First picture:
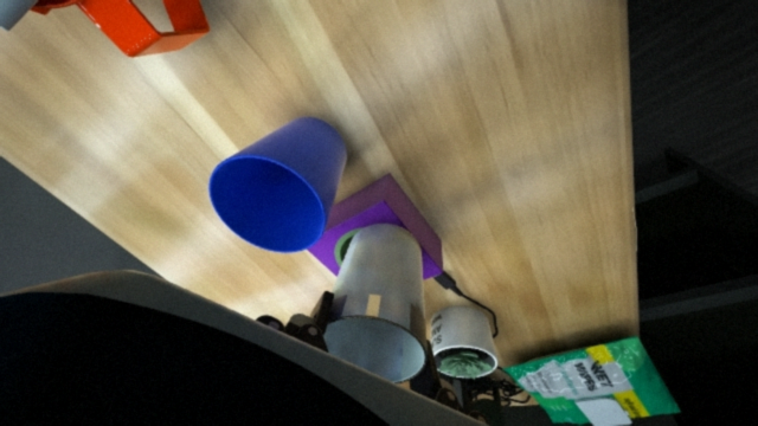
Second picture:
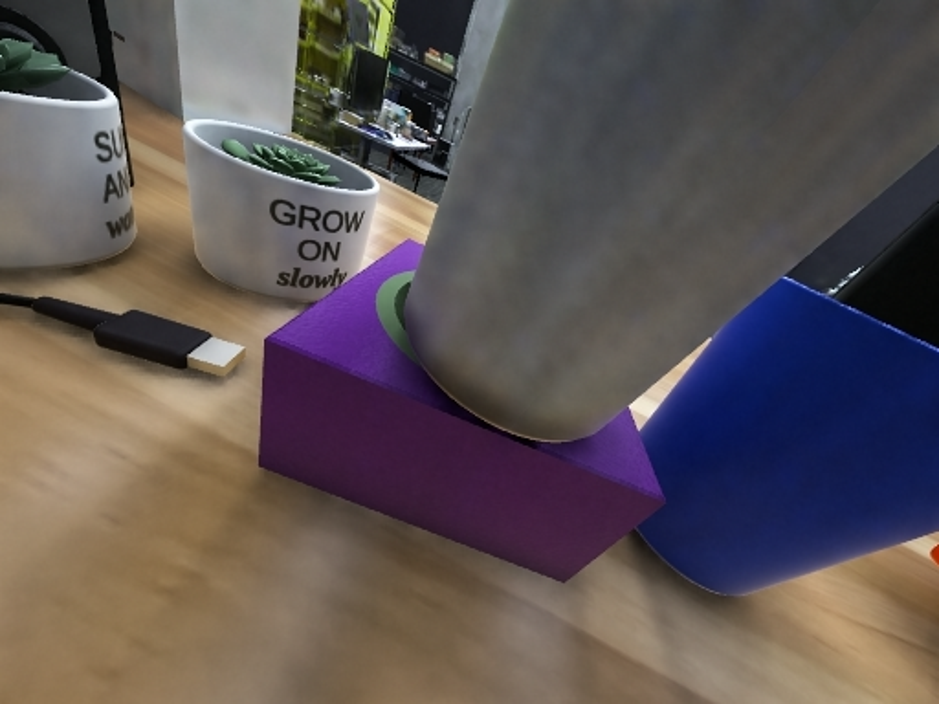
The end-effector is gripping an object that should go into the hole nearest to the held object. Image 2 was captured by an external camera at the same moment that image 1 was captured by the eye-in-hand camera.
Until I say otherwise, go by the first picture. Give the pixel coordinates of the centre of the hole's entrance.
(374, 258)
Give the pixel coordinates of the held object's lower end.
(385, 251)
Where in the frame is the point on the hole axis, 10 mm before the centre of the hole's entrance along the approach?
(372, 266)
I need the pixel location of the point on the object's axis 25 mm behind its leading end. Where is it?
(382, 270)
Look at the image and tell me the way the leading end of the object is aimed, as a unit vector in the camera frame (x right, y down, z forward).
[0.12, -0.52, 0.85]
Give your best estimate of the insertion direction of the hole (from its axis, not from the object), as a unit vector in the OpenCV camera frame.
[0.13, -0.59, 0.79]
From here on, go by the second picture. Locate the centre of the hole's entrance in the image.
(491, 327)
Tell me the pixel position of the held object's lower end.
(507, 351)
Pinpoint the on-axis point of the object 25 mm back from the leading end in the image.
(554, 281)
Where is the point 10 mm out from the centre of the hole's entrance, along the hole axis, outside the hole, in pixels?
(503, 302)
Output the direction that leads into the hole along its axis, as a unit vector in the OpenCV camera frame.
[-0.36, 0.77, 0.53]
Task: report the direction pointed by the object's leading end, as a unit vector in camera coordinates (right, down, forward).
[-0.41, 0.71, 0.57]
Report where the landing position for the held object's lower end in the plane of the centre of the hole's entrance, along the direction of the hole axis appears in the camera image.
(502, 359)
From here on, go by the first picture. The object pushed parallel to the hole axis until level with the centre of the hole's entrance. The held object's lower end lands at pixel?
(385, 248)
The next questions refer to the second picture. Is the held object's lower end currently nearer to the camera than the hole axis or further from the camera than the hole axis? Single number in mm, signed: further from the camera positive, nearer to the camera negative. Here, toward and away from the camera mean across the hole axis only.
-16.3
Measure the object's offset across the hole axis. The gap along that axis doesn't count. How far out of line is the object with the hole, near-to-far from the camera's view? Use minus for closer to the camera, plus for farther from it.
-16.3 mm
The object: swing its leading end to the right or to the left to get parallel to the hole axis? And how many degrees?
4° right
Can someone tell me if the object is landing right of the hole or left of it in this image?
It's landing right of it.
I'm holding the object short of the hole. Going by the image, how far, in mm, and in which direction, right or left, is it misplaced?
7.9 mm, right
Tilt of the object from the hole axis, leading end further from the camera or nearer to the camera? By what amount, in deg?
3° further
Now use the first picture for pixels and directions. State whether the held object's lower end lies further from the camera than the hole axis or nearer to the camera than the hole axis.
Nearer
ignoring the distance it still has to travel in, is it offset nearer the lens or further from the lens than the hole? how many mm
nearer the lens, 15.9 mm
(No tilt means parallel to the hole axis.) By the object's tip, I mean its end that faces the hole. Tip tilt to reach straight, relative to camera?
5° toward the camera.
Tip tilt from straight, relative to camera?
5° away from the camera.
